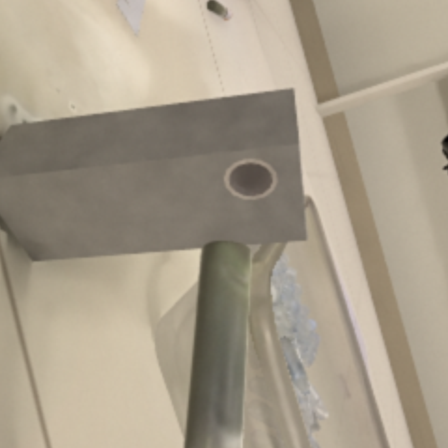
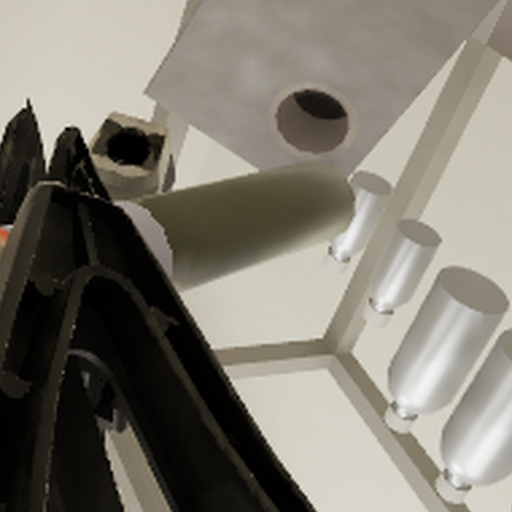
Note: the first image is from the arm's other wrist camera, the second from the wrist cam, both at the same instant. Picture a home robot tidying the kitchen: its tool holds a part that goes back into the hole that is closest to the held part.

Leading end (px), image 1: (226, 247)
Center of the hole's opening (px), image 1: (250, 180)
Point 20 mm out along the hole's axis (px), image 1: (249, 220)
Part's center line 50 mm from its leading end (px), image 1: (213, 440)
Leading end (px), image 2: (319, 199)
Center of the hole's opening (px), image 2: (311, 121)
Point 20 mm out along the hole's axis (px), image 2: (292, 163)
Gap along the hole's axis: 35 mm
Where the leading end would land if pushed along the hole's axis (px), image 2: (350, 118)
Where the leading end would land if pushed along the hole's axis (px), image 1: (232, 169)

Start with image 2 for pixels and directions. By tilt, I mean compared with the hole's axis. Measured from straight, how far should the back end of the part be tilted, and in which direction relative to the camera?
12°, away from the camera

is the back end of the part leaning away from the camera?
no

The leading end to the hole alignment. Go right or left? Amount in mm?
Left, 7 mm

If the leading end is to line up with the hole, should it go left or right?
Left

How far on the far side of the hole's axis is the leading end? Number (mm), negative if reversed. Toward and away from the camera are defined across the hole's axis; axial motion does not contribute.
-4

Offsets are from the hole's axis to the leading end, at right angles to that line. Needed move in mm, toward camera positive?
-4 mm

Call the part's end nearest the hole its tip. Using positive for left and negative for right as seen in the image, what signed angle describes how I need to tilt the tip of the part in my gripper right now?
22°

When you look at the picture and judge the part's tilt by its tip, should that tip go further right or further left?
The tip should go further left.

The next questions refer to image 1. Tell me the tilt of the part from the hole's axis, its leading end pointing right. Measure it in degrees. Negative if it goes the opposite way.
+1
